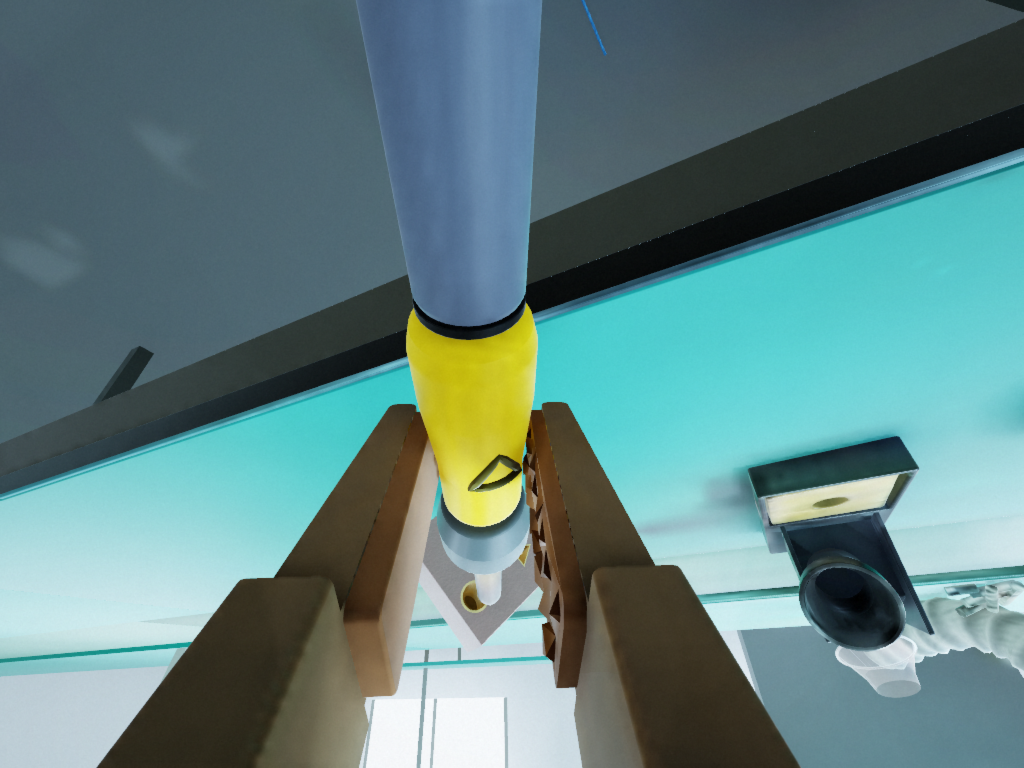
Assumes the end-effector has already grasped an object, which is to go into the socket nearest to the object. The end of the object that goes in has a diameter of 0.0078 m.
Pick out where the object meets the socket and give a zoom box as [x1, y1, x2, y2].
[410, 540, 520, 650]
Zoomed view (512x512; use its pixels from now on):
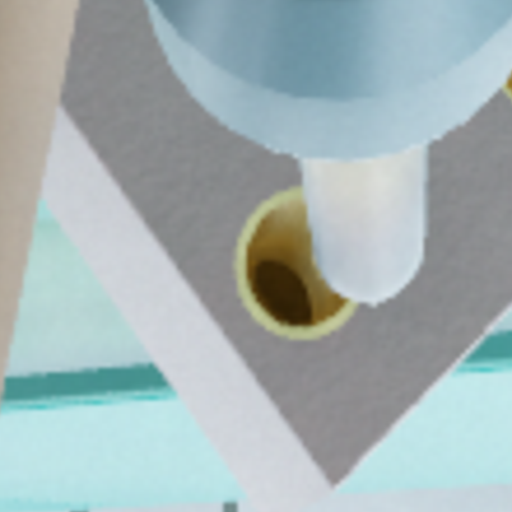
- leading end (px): (372, 295)
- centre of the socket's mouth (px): (303, 261)
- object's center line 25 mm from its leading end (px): (366, 206)
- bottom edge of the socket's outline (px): (299, 327)
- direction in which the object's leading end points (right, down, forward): [-0.03, 0.66, 0.75]
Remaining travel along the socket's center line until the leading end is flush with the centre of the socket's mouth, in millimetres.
Hard to tell when looking along the axis: roughly 26 to 47 mm. A side view would help.
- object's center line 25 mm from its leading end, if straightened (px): (431, 239)
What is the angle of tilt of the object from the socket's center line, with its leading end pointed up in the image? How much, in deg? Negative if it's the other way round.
-4
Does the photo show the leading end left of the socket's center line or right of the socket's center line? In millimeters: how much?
1 mm right
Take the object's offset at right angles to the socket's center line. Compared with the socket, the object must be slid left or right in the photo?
Left
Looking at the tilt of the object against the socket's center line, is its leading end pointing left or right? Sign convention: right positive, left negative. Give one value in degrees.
10
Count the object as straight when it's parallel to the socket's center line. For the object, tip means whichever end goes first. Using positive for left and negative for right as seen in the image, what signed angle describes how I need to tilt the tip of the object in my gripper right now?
10°
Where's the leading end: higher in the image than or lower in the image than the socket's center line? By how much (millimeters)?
7 mm lower
